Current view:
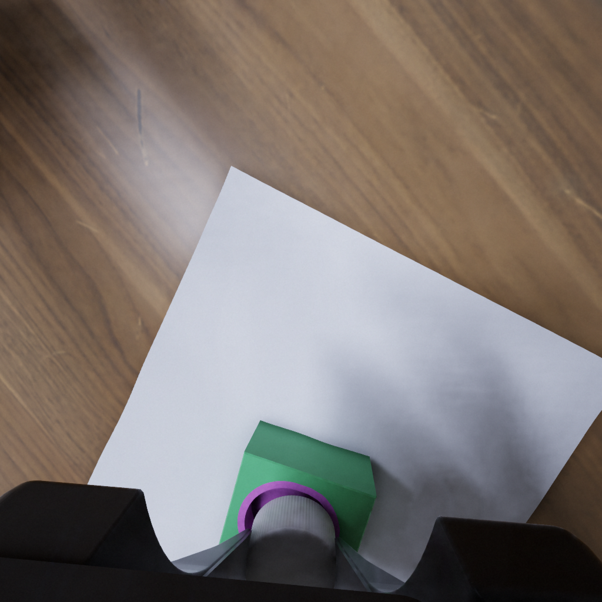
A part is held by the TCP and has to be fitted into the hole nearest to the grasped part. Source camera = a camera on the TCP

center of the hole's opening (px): [287, 528]
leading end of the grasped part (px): [294, 533]
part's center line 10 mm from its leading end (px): [293, 554]
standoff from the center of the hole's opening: 2 mm
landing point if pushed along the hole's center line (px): [295, 530]
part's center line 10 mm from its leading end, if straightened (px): [291, 554]
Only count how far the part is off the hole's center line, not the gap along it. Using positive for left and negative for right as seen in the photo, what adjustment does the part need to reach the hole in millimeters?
+4 mm
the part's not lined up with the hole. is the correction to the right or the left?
to the left
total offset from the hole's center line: 4 mm
